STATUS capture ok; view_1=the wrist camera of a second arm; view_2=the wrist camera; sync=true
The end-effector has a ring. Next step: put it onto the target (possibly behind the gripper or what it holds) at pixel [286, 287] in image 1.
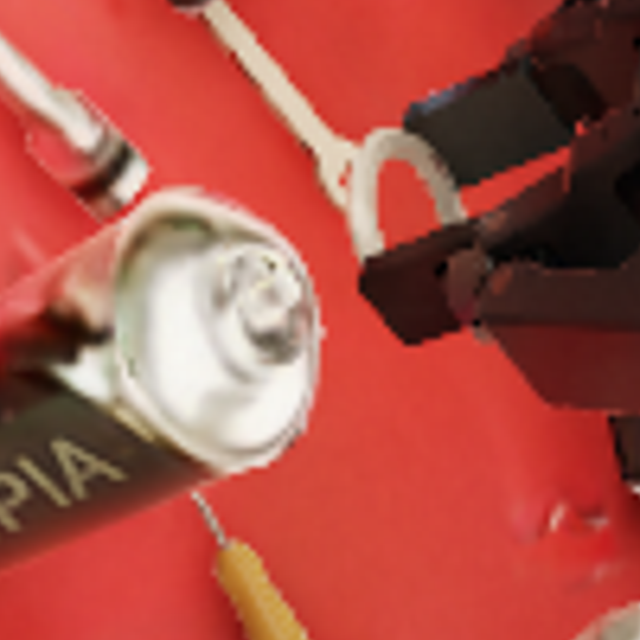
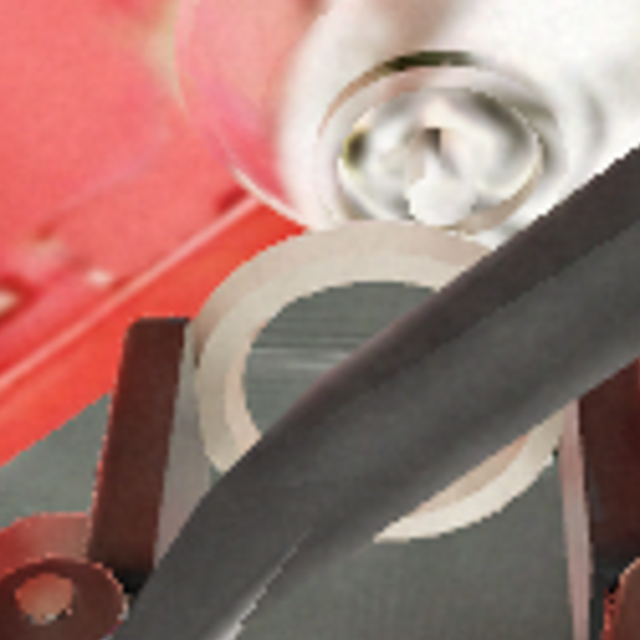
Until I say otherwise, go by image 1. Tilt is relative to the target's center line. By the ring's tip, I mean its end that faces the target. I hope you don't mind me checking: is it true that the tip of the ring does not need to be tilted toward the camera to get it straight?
Yes
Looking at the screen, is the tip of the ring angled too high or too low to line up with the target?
Too high
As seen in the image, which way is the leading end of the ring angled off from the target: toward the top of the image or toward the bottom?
top
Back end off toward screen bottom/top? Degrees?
Toward screen bottom, 6.7°
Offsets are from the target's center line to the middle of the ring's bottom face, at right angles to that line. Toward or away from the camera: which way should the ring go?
Toward the camera
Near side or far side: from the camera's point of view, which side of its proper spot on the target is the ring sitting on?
Far side
